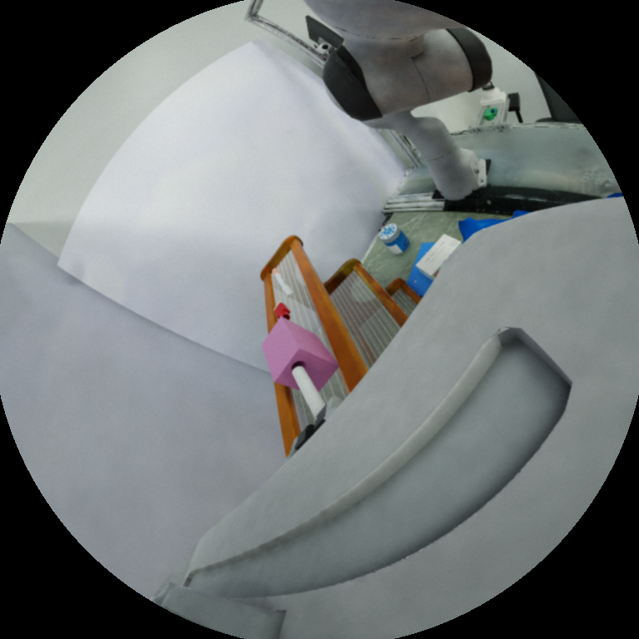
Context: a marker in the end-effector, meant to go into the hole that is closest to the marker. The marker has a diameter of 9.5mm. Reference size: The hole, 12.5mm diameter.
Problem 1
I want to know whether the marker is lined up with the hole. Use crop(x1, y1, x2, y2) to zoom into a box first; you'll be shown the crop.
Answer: crop(250, 330, 350, 430)
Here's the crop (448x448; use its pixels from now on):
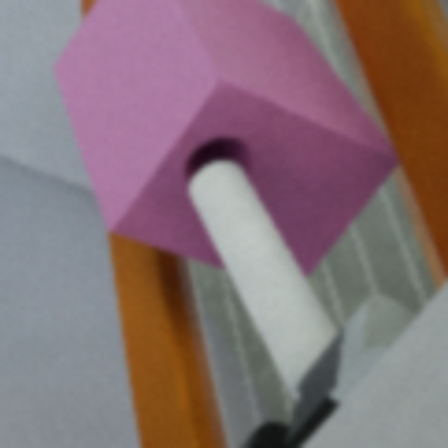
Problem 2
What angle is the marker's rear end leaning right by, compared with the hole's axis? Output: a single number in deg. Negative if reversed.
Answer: 1
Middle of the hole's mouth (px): [218, 167]
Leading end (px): [217, 184]
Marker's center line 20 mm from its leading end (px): [259, 264]
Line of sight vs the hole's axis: 42 degrees
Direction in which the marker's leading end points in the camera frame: [-0.39, -0.42, 0.82]
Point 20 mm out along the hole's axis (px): [258, 242]
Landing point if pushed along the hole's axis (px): [204, 160]
